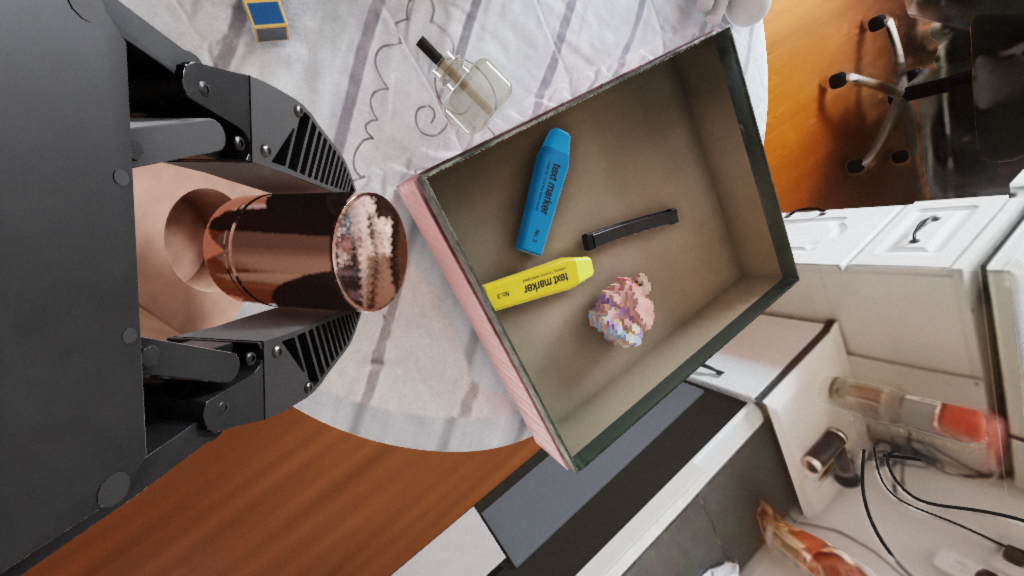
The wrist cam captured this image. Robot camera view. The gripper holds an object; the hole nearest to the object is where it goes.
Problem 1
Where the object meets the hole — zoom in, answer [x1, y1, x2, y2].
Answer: [0, 0, 490, 490]
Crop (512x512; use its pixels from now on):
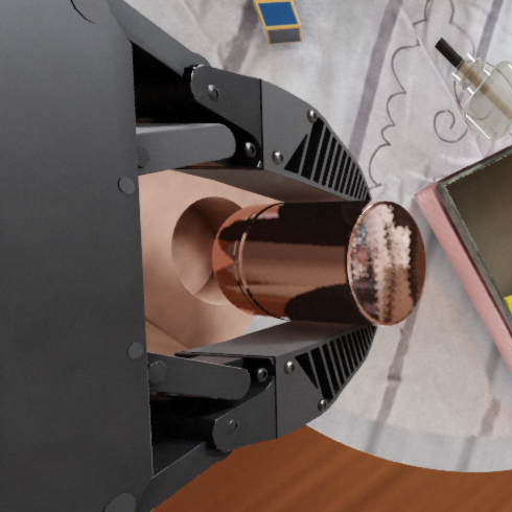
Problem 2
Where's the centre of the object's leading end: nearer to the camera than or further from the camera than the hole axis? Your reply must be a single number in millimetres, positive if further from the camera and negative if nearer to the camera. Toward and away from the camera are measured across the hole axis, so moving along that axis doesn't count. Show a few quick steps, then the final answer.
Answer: Leading end at (266,261), hole at (221,251)
Gap along the axis ≈ 32.0 mm
Pushed straight in, it lands at (192,258)
Its miss has a component of 29.6 px nearer to the camera
Scale that way ≈ 2.13 px/mm
Offset = 29.6 / 2.13 = 13.9 mm
Answer: -13.9
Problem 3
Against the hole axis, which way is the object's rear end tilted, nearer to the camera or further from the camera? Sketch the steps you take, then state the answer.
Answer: Leading end at (266,261)
50 mm back along its center line: (375,263)
If it were straight, that would be at (390,266)
The difference has a component of 12.8 px nearer to the camera
At about 1.33 px/mm, that's 12.8 / 1.33 = 9.6 mm
Its rear end leans asin(9.6 / 50) = 11° that way, so its leading end points further from the camera
Answer: nearer
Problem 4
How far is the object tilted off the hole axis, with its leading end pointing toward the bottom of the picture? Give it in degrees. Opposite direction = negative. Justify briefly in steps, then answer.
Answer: Leading end at (266,261)
50 mm back along its center line: (375,263)
If it were straight, that would be at (390,266)
The difference has a component of 2.7 px toward the top of the picture
At about 2.82 px/mm, that's 2.7 / 2.82 = 1.0 mm
Its rear end leans asin(1.0 / 50) = 1° that way, so its leading end points toward the bottom of the picture
Answer: 1
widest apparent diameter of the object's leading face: 114 px
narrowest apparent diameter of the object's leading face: 100 px
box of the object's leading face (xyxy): [210, 204, 311, 317]
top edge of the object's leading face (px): (265,205)
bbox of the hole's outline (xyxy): [171, 196, 261, 304]
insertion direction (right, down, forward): [-0.99, -0.05, 0.13]
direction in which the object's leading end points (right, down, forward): [-0.95, -0.04, 0.32]
